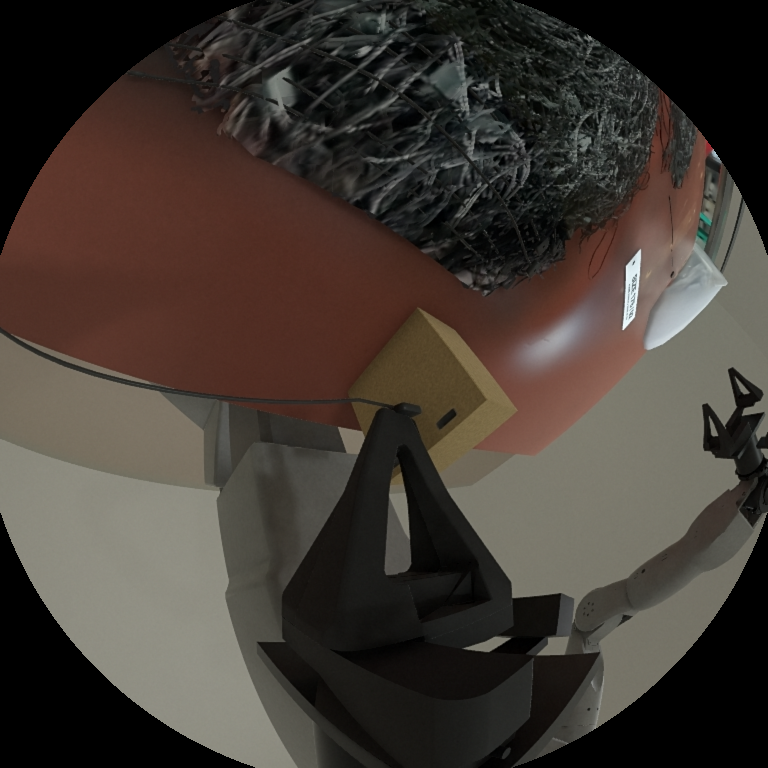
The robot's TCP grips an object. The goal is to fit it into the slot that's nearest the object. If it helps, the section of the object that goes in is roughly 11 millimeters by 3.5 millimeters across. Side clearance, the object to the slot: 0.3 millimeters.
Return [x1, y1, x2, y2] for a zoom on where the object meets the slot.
[330, 320, 510, 500]
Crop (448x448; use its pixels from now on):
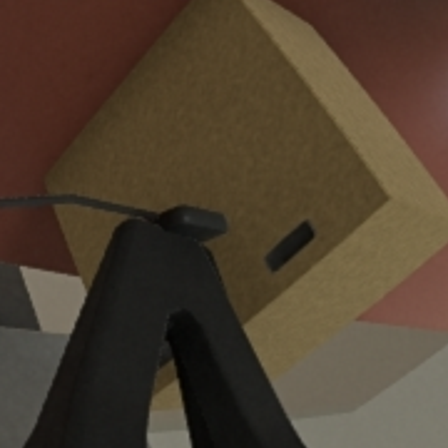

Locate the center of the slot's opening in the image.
(289, 246)

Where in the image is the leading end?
(207, 232)

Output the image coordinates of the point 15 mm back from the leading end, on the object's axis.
(136, 219)

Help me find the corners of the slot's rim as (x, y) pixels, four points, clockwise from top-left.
(263, 256), (305, 218), (316, 236), (273, 274)

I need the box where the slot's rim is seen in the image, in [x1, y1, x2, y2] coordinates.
[263, 218, 316, 274]

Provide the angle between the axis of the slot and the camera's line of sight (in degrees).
34

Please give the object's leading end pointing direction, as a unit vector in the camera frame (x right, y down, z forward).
[0.76, 0.20, 0.62]

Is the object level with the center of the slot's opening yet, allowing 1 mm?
No

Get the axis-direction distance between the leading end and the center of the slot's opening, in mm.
23.9

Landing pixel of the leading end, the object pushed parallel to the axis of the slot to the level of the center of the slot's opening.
(289, 247)

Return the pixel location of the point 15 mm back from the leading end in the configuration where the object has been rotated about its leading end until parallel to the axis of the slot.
(140, 220)

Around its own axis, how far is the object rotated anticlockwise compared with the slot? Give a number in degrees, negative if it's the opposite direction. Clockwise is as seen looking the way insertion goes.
-22

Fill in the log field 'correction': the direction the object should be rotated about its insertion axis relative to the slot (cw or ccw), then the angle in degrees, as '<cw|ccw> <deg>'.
ccw 22

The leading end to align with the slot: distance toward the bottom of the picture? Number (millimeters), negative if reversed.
-0.2

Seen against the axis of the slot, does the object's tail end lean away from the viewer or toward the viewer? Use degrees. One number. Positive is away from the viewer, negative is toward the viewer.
+3

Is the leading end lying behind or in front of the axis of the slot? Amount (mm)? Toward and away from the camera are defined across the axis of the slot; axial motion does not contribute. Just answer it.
0.0 mm

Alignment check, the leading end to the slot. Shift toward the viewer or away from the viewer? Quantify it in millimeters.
0.0 mm
